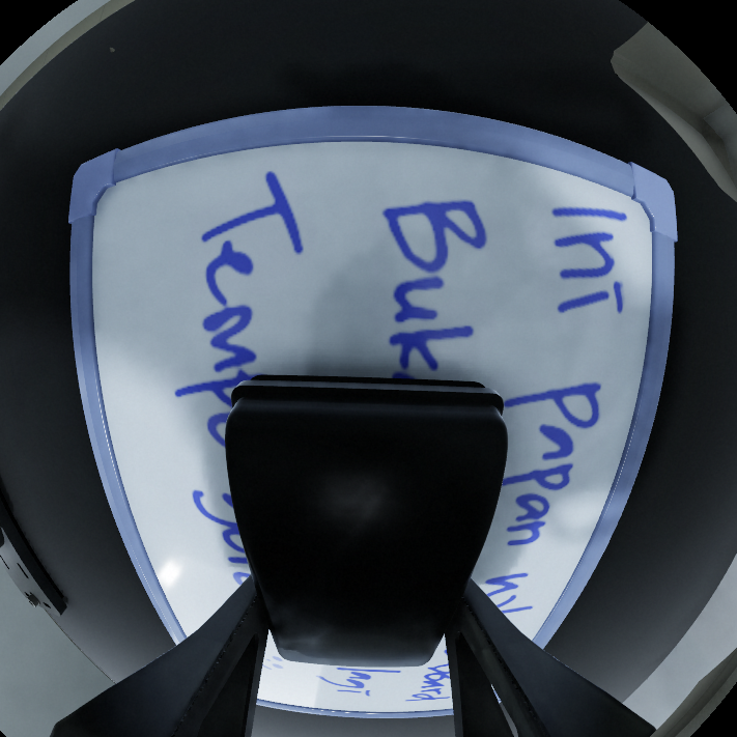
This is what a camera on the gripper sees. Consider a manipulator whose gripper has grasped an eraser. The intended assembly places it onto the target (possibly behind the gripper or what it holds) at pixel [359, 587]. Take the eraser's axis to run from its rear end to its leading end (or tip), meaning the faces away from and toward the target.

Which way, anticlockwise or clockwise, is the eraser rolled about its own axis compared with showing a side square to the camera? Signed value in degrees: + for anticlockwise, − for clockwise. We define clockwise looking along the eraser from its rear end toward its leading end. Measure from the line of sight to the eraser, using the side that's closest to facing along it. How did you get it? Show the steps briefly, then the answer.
Across its leading end, its midline runs from [270, 547] to [449, 553]
Square to the camera, that would run from [271, 547] to [450, 553]
So it's rolled about 1° clockwise
Final answer: -1
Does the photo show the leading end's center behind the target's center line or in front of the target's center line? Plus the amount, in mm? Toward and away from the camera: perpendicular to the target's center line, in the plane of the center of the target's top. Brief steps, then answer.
Leading end at [360, 554], target at [359, 587]
Gap along the axis ≈ 7.2 mm
Pushed straight on, it lands at [361, 538]
Its miss has a component of 48.9 px toward the viewer
Scale that way ≈ 2.02 px/mm
Offset = 48.9 / 2.02 = 24.2 mm
Final answer: in front, 24.2 mm
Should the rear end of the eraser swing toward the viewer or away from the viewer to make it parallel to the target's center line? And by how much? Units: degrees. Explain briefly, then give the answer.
Leading end at [360, 554]
20 mm back along its center line: [358, 610]
If it were straight, that would be at [356, 606]
The difference has a component of 4.5 px away from the viewer
At about 2.24 px/mm, that's 4.5 / 2.24 = 2.0 mm
Its rear end leans asin(2.0 / 20) = 6° that way, so its leading end points toward the viewer
Final answer: toward, 6°
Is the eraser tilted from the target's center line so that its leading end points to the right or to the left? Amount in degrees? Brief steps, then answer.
Leading end at [360, 554]
20 mm back along its center line: [358, 610]
If it were straight, that would be at [356, 606]
The difference has a component of 1.6 px to the right
At about 3.99 px/mm, that's 1.6 / 3.99 = 0.4 mm
Its rear end leans asin(0.4 / 20) = 1° that way, so its leading end points to the left
Final answer: left, 1°
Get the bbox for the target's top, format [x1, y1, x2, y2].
[97, 183, 655, 705]
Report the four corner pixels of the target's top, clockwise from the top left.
[97, 183], [655, 202], [482, 705], [217, 688]
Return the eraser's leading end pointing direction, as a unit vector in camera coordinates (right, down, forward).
[0.05, -0.39, 0.92]
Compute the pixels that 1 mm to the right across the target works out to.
2.8
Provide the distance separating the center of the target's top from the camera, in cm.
12.4 cm
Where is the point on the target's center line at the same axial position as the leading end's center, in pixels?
[358, 602]
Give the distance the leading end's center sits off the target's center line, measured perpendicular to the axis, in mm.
24.3 mm
